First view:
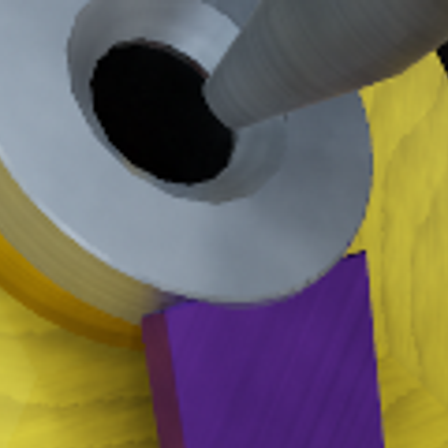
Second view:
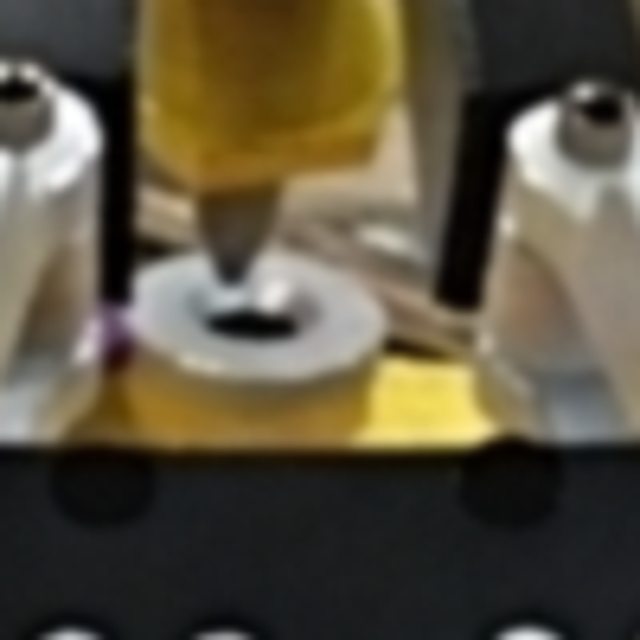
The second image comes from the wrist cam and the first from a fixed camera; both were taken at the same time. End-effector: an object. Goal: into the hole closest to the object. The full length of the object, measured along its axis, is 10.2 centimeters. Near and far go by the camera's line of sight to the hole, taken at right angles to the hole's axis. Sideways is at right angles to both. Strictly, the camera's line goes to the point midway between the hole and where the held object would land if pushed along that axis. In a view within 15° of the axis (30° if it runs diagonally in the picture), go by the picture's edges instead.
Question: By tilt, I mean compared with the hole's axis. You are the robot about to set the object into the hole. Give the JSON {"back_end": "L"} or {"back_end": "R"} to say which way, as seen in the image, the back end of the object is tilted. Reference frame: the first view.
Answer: {"back_end": "R"}

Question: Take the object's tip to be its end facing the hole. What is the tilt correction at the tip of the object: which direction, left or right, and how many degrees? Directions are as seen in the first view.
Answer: Right, 10°

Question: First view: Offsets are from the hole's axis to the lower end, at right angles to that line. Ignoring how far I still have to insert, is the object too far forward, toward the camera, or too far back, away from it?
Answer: It's too far forward.

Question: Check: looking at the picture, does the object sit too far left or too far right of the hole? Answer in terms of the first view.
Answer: Too far right

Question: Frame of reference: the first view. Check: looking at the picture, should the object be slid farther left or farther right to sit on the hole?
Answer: Farther left

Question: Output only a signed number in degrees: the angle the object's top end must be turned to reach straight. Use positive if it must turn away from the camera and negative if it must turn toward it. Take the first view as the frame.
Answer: -22

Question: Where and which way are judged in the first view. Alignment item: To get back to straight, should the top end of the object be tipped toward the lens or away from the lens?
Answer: The top end should be tipped 22° toward the lens.
